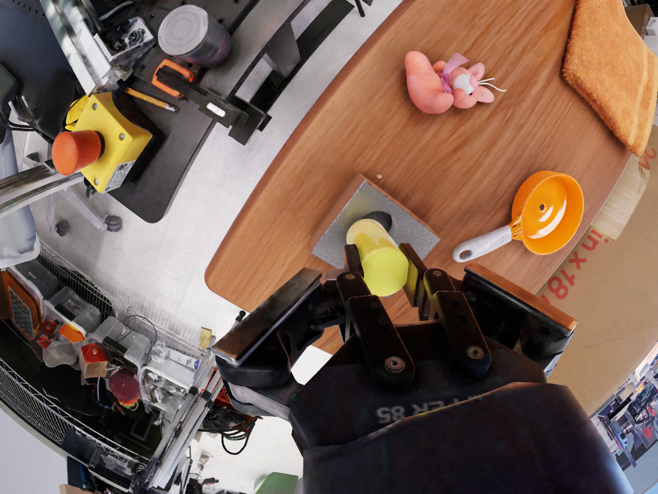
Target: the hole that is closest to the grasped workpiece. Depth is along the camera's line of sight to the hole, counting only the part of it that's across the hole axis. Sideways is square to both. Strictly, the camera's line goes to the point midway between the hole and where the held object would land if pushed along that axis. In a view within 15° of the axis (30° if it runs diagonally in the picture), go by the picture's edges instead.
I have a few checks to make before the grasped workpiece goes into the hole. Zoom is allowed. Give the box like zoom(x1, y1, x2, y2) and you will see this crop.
zoom(320, 200, 450, 330)
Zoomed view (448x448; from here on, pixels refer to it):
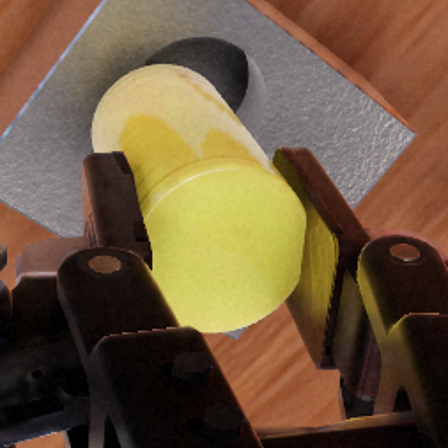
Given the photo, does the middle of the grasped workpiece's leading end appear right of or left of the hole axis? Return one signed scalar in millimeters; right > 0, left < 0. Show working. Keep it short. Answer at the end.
Leading end at (159, 130), hole at (197, 106)
Gap along the axis ≈ 7.6 mm
Pushed straight in, it lands at (154, 116)
Its miss has a component of 43.3 px left
Scale that way ≈ 4.54 px/mm
Offset = 43.3 / 4.54 = 9.5 mm
So: -9.5
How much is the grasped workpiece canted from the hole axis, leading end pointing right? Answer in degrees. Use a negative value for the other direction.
-2
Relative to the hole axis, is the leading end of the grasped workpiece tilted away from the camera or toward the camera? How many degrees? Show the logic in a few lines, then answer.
If it were straight, the grasped workpiece would be seen about 26° from end-on
It's seen about 21° from end-on
Its rear end leans 26 - 21 = 5° toward the camera, so its leading end points away from the camera
So: away, 5°
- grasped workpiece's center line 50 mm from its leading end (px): (209, 227)
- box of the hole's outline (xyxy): [125, 37, 266, 171]
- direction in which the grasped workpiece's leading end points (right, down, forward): [-0.04, -0.35, 0.94]
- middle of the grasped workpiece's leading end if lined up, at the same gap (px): (204, 119)
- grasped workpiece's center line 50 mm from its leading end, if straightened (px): (208, 250)
